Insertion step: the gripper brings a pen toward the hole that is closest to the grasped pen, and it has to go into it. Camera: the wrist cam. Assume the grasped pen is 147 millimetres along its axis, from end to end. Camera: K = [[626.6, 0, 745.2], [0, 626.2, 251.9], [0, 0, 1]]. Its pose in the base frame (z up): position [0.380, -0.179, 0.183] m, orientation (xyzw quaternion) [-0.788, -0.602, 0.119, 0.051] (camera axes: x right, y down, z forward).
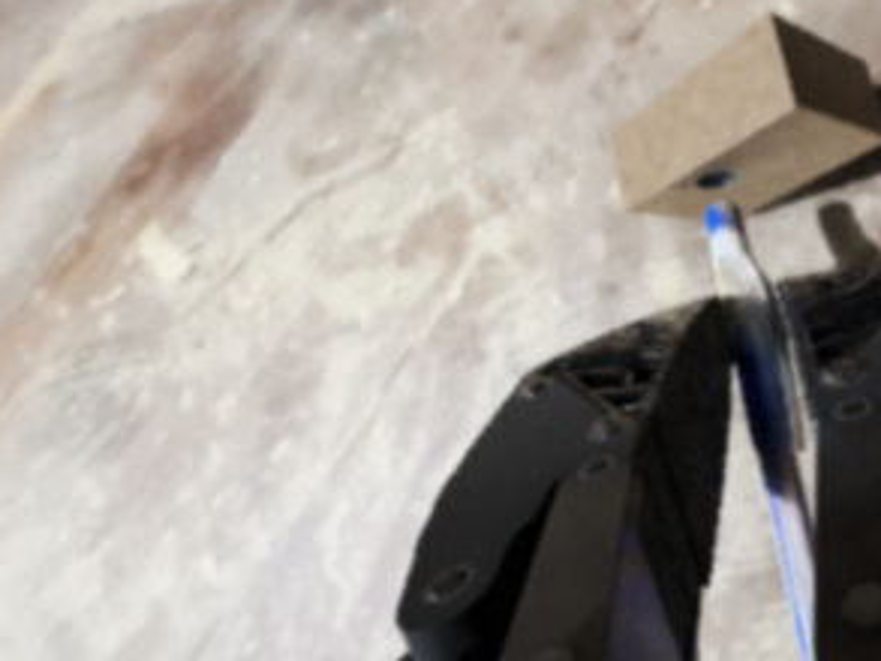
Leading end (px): (721, 205)
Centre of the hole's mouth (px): (716, 180)
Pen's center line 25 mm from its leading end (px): (741, 296)
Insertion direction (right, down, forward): [-0.22, -0.94, 0.25]
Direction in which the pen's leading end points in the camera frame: [-0.20, -0.88, 0.43]
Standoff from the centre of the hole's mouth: 6 mm
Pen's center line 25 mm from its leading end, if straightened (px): (744, 302)
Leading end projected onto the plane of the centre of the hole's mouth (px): (716, 183)
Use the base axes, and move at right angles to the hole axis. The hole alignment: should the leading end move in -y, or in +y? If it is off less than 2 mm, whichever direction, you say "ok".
ok
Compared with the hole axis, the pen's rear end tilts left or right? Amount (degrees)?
1 degree left
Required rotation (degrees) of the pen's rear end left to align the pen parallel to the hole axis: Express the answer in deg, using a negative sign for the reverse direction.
-1
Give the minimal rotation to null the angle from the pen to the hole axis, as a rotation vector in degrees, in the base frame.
[0, 11, 0]
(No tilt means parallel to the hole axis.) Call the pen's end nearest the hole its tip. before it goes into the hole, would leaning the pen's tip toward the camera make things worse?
no
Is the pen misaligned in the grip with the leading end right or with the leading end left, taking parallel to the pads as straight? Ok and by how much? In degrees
1 degree left
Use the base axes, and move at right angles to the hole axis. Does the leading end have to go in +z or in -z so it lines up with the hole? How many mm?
2 mm +z
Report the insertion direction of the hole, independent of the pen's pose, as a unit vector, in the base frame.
[-1.00, 0.02, 0.00]
